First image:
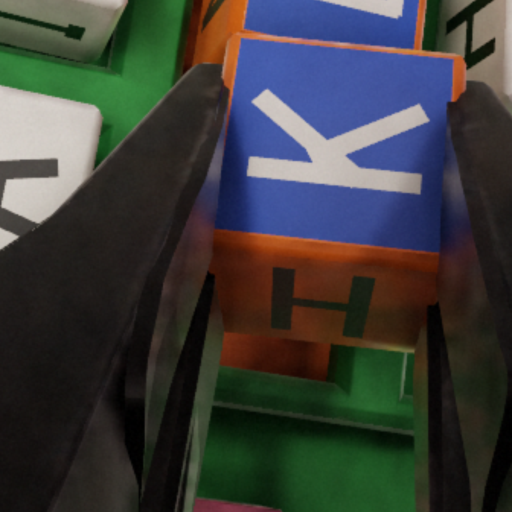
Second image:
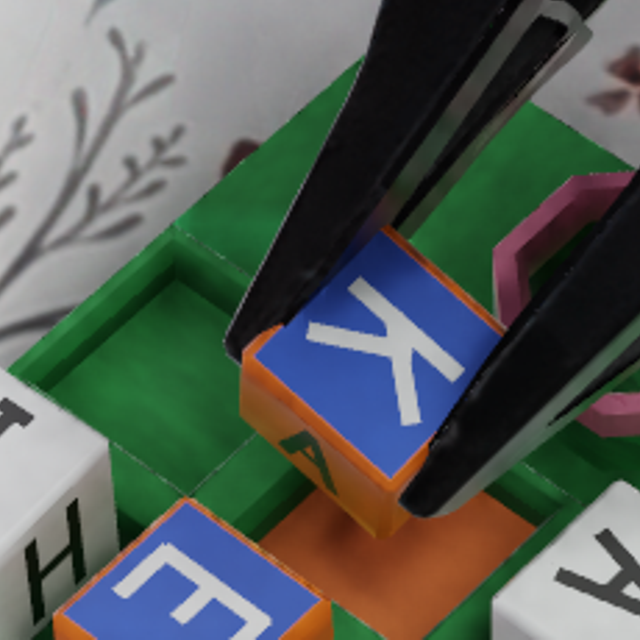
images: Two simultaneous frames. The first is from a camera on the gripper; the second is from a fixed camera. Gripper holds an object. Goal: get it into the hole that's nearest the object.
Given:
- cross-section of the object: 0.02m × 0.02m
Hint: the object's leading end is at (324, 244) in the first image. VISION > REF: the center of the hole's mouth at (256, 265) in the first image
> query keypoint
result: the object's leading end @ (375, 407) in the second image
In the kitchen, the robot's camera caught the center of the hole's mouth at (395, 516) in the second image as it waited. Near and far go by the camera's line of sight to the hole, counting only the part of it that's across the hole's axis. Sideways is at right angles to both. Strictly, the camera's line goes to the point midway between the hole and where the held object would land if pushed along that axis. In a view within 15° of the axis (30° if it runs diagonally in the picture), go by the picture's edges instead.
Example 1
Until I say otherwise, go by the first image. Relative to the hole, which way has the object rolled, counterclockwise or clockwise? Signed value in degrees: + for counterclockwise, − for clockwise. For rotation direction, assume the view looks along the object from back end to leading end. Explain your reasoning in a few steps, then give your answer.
Across its leading end, its midline runs from (218, 233) to (431, 256)
Matched to the hole, that would run from (218, 235) to (431, 254)
So it's rolled about 1° clockwise
Answer: -1
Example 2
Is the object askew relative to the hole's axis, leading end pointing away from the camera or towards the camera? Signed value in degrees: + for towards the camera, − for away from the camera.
-7
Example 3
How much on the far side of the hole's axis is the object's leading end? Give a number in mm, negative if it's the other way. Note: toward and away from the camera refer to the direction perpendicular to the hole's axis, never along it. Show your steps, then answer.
The first image: leading end at (324, 244), hole at (256, 265)
The second image: leading end at (375, 407), hole at (395, 516)
Let g be the gap along the axis, d the offset away from the first image's camera, and s the offset downward in the first image
s ≈ 1.0 mm
In the first image it looks 6.5 mm out along the axis: 0.29 g + 0.96 d - 0.01 s = 6.5
In the second image it looks 10.7 mm out along the axis: 0.58 g + 0.13 d + 0.8 s = 10.7
Solving: g = 16.7 mm, d = 1.7 mm
Answer: 1.7
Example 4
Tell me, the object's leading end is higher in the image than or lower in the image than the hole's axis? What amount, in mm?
1.0 mm lower
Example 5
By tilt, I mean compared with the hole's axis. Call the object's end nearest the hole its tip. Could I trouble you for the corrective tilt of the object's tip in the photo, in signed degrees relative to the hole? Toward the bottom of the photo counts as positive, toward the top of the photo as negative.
-21°
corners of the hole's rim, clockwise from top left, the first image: (166, 138), (372, 179), (348, 392), (131, 358)
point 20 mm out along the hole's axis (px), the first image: (315, 237)
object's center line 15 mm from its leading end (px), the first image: (334, 169)
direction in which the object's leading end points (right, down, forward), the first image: [0.00, 0.48, 0.88]
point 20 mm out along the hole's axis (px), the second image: (391, 396)
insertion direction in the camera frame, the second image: [0.09, 0.66, 0.74]
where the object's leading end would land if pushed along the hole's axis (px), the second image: (379, 506)
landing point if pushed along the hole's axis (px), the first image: (275, 267)
